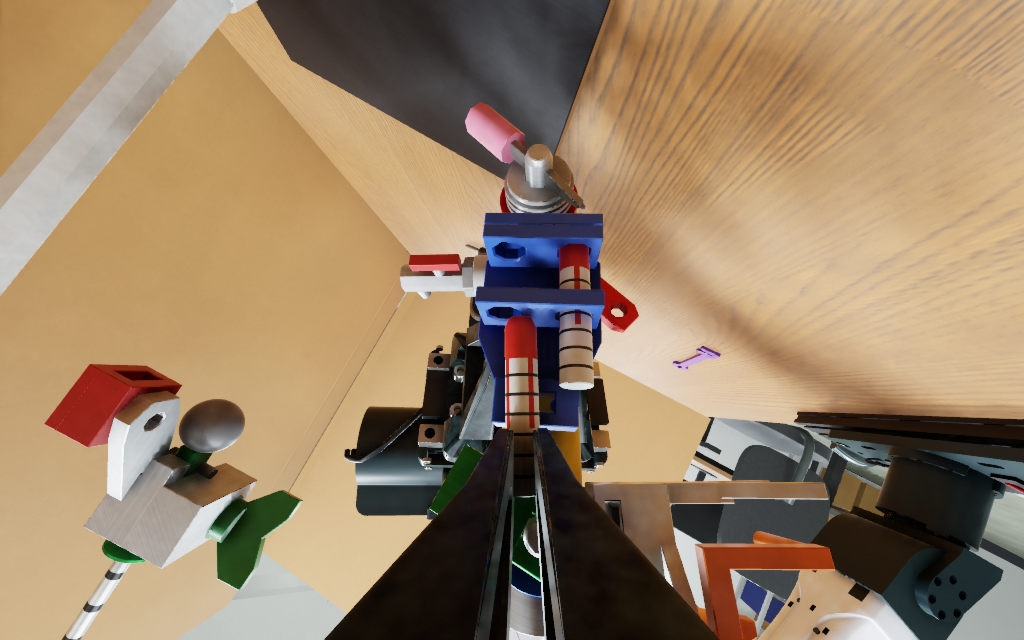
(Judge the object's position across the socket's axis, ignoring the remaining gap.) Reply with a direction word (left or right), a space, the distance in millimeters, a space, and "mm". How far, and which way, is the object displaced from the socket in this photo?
right 5 mm
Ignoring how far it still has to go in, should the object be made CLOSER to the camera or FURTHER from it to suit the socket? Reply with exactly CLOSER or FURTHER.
FURTHER
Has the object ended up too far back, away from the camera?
No
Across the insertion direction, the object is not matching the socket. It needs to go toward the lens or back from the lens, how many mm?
Back from the lens, 2 mm.
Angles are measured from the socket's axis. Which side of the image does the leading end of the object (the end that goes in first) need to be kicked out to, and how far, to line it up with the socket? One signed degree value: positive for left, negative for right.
-4°
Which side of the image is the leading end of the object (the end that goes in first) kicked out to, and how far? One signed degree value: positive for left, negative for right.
4°
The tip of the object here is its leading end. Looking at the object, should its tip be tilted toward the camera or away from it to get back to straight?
away
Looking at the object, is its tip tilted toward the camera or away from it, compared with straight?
toward
